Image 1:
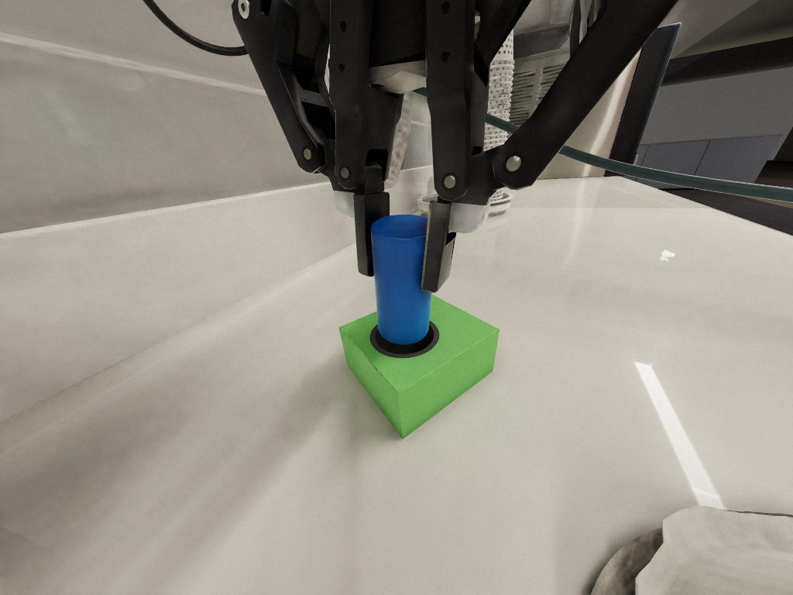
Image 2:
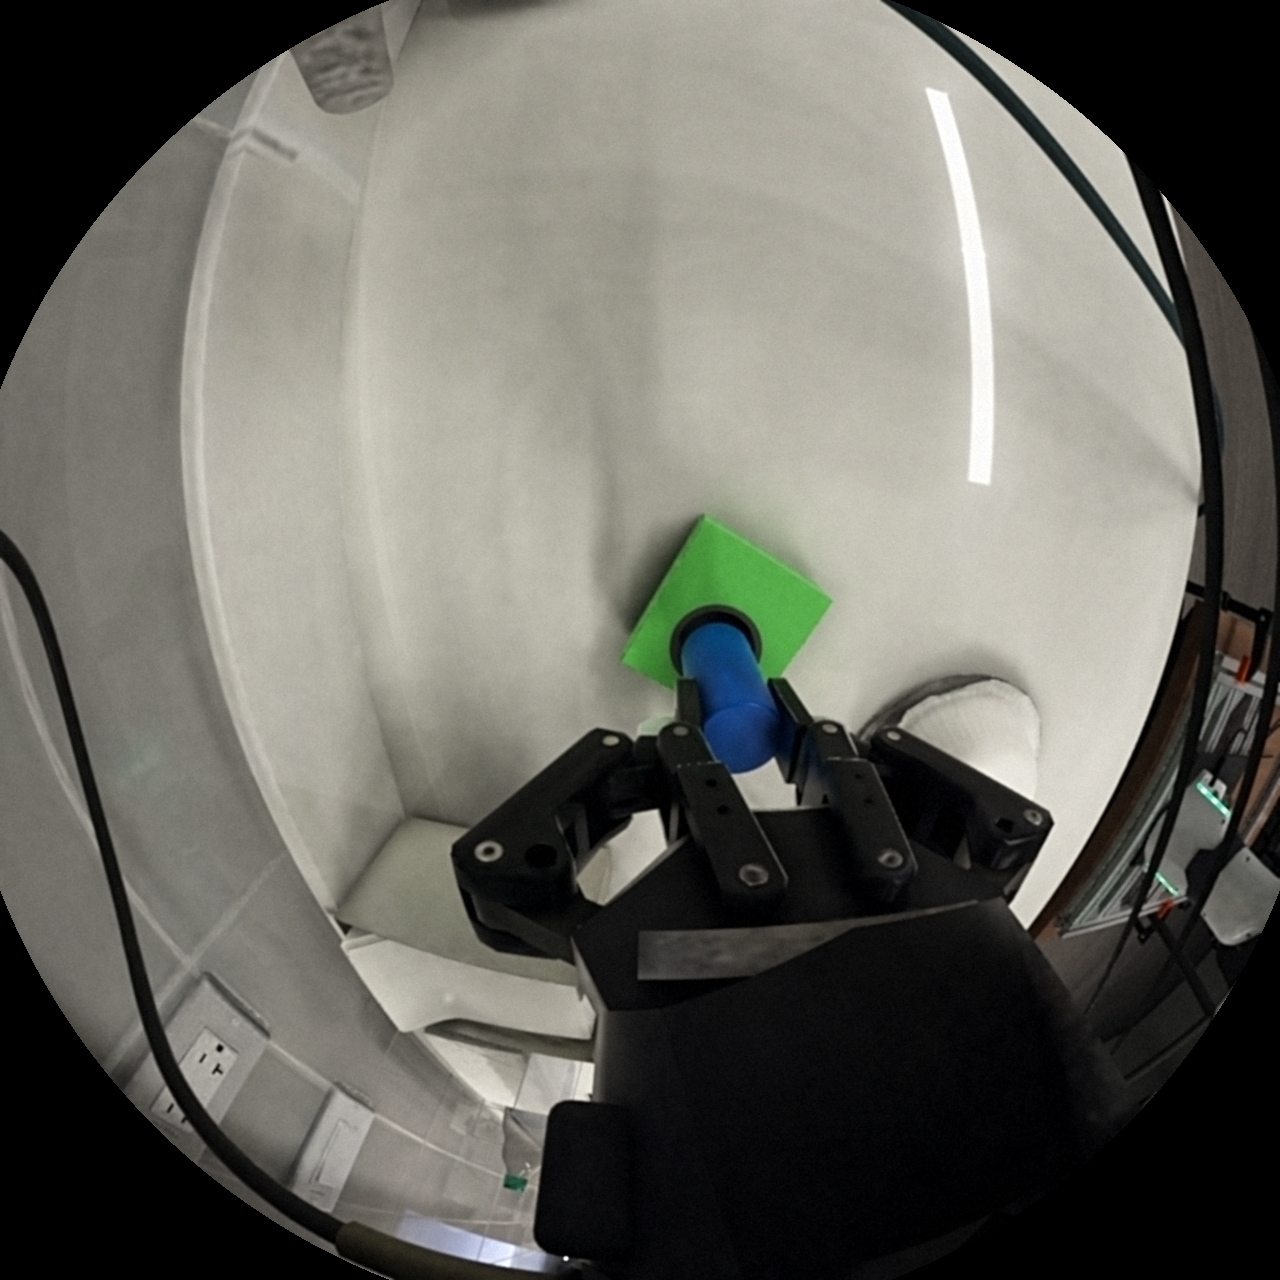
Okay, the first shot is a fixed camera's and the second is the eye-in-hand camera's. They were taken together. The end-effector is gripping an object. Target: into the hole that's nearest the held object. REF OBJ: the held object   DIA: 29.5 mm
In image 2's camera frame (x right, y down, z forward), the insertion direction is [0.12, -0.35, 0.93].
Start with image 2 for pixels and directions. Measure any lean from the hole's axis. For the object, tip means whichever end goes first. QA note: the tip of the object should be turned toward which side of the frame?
Right
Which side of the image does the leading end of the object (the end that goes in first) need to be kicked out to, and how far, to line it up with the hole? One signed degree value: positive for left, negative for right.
-6°
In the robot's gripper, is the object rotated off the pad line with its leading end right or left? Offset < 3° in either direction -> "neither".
neither
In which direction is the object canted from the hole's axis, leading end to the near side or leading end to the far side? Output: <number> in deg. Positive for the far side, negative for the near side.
-6
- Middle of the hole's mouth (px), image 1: [404, 333]
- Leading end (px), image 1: [403, 326]
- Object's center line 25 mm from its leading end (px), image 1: [403, 291]
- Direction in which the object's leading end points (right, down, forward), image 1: [0.01, 0.80, 0.60]
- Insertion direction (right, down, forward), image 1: [0.07, 0.87, 0.49]
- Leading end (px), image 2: [715, 653]
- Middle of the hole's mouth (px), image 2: [715, 649]
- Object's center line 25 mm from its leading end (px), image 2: [724, 683]
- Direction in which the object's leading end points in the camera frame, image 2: [0.01, -0.43, 0.90]
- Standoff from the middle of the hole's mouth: 5.2 mm
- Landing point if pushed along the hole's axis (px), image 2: [715, 649]
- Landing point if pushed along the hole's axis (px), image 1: [403, 333]
